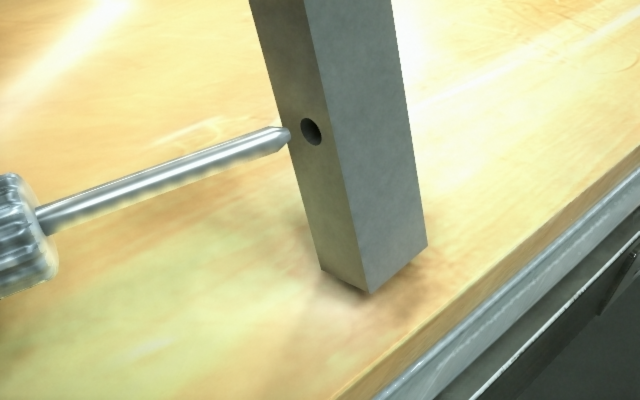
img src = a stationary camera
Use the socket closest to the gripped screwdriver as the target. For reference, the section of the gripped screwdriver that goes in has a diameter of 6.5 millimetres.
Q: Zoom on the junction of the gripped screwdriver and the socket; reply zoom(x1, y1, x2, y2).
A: zoom(120, 40, 330, 250)
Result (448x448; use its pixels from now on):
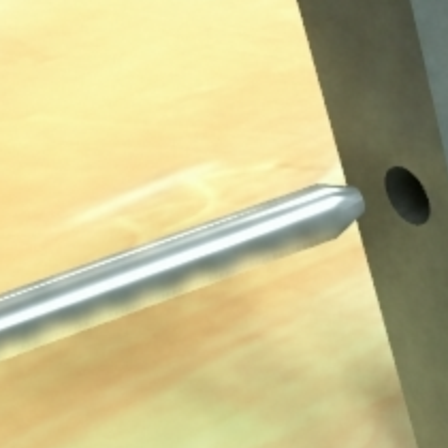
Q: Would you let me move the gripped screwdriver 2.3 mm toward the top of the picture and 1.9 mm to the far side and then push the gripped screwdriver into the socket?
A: No. That move goes the wrong way. Swing the gripped screwdriver's tail end 10° toward the bottom of the picture and 16° to the near side, pivoting on its leading end. Shift the gripped screwdriver 2.3 mm toward the bottom of the picture and 1.9 mm to the far side. Then push it straight in.
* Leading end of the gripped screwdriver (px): (359, 199)
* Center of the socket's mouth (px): (407, 196)
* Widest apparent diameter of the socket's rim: 65 px
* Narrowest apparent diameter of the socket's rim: 36 px
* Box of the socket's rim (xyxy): [384, 166, 430, 225]
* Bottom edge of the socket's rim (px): (423, 224)
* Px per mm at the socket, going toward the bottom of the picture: 8.7
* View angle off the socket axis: 56°
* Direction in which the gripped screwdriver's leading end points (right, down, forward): [0.90, -0.35, 0.28]
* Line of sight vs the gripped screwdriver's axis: 75°
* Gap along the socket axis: 7.0 mm
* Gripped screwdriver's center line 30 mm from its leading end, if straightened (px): (134, 328)
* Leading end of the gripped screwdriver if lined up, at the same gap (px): (362, 222)
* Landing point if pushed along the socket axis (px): (404, 173)
